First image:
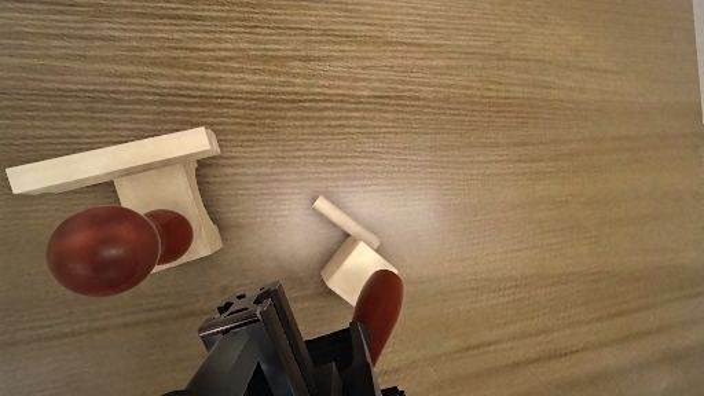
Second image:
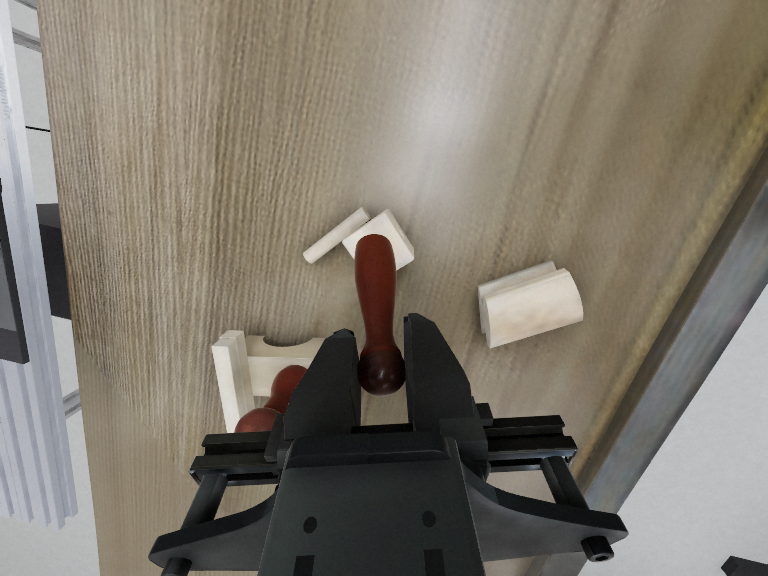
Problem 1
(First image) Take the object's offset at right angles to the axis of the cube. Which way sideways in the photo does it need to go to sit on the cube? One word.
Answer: left
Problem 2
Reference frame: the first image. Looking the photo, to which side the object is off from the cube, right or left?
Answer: Right
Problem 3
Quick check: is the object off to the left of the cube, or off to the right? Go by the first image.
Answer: It's off to the right.
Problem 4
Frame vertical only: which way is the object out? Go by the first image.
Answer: Toward the top
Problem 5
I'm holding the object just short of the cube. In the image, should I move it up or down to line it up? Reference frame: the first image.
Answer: down
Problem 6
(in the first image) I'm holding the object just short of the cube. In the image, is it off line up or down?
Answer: up
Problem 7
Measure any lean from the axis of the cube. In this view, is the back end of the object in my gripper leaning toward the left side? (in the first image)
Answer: Yes
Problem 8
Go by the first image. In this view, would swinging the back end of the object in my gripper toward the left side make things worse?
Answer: Yes
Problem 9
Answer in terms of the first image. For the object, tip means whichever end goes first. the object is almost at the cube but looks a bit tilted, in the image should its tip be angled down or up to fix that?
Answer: its tip should be angled down.
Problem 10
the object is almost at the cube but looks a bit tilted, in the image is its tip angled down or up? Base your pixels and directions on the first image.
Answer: its tip is angled up.
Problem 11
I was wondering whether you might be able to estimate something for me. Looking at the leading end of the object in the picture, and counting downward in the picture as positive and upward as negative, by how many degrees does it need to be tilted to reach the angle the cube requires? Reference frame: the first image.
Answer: +17°
